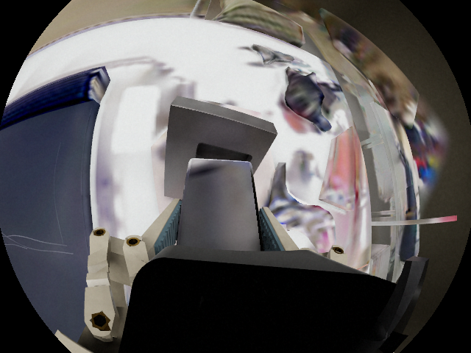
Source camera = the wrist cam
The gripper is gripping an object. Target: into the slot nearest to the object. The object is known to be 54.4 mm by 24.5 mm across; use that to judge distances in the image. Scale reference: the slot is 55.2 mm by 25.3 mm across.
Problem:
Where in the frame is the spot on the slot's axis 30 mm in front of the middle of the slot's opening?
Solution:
[222, 180]

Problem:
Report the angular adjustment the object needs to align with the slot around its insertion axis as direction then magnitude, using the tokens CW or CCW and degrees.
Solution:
CW 11.6

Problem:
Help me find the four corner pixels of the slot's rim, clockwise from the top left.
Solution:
[198, 141], [253, 155], [244, 172], [193, 161]

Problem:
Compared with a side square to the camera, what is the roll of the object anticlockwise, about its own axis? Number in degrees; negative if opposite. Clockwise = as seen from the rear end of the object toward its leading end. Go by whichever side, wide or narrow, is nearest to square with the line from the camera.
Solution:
-3.1

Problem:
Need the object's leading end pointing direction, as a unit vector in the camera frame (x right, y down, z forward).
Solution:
[-0.05, -0.76, 0.64]

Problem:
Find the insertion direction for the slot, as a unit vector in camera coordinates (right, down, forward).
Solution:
[-0.03, -0.72, 0.69]

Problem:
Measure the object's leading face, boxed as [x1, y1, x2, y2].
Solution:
[190, 157, 250, 177]

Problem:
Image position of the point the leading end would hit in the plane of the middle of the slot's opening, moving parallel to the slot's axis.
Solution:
[220, 155]

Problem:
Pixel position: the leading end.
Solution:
[219, 168]

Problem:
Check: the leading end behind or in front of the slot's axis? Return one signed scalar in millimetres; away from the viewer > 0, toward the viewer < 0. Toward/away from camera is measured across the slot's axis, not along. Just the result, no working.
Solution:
-3.6

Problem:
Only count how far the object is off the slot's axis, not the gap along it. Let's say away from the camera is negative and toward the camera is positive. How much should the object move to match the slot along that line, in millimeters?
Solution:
-3.6 mm

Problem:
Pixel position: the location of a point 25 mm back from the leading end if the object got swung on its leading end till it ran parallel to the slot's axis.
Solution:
[218, 189]

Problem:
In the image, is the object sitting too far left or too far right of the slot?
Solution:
Left

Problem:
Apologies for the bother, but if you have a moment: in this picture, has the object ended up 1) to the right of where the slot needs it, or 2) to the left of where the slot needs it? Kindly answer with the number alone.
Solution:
2

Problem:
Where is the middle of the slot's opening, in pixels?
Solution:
[223, 158]

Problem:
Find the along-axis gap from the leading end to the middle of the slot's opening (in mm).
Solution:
17.6 mm
